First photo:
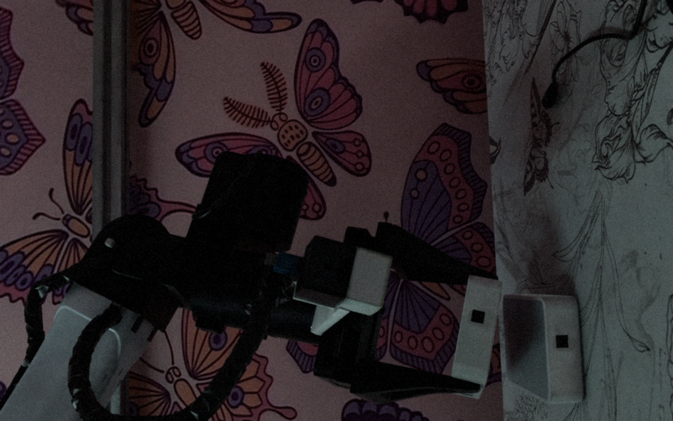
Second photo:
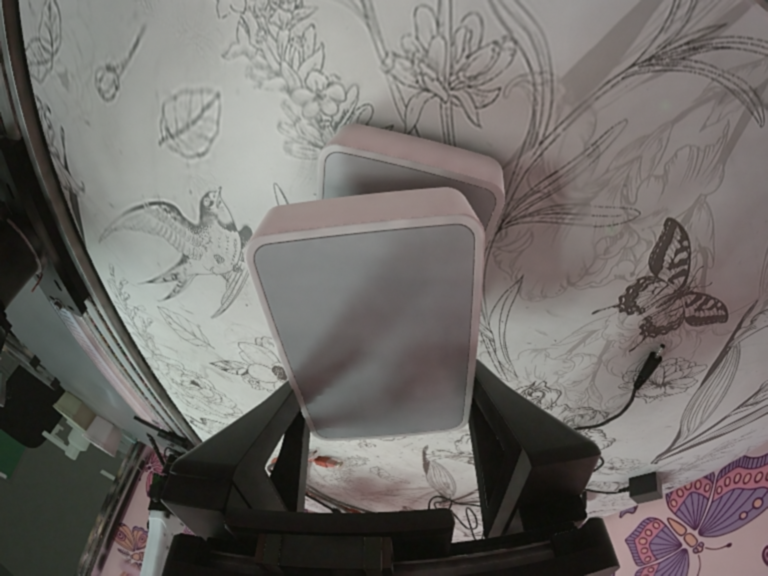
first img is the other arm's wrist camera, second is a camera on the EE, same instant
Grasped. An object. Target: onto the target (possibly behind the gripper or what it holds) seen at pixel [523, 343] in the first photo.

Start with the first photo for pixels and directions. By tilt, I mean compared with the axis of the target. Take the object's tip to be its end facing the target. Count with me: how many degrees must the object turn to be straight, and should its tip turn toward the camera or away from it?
12 degrees, away from the camera.
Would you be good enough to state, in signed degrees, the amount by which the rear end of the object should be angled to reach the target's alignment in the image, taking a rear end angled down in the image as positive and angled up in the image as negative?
+14°
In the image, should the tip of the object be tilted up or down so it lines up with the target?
up
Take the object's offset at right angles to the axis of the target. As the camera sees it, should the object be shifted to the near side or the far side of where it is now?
the far side
